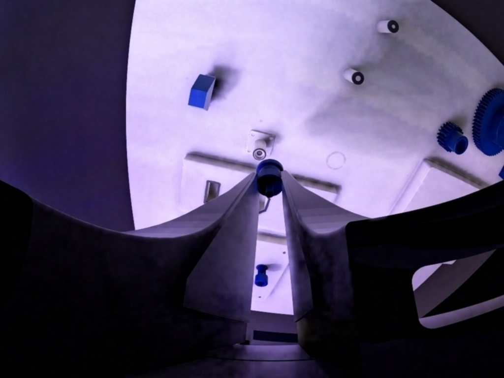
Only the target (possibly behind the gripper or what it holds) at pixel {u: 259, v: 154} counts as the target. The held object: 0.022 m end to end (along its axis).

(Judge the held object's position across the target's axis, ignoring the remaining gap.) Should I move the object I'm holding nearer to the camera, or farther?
I should move it farther.
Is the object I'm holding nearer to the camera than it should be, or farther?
It's nearer than it should be.
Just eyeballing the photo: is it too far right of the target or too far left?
It's too far right.
